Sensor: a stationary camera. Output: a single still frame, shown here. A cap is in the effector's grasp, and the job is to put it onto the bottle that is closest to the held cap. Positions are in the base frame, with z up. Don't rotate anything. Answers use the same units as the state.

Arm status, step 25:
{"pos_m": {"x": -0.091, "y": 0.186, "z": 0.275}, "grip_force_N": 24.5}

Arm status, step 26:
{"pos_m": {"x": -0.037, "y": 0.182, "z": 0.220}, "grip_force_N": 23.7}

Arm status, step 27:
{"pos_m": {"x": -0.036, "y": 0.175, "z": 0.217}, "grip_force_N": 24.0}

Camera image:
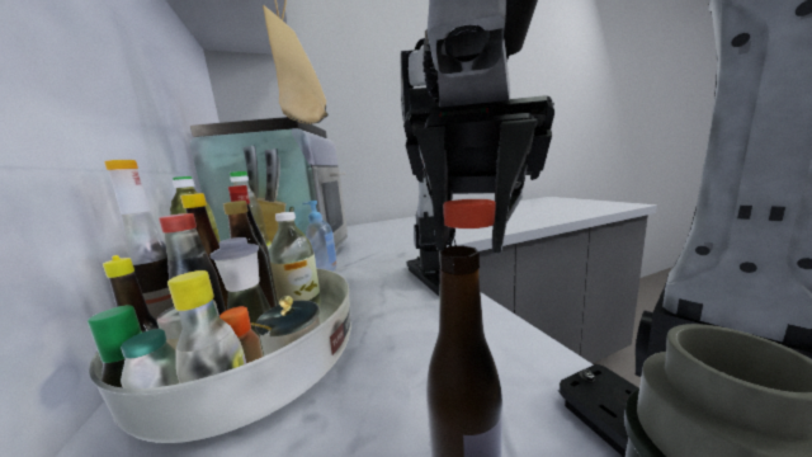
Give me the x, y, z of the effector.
{"x": -0.036, "y": 0.175, "z": 0.217}
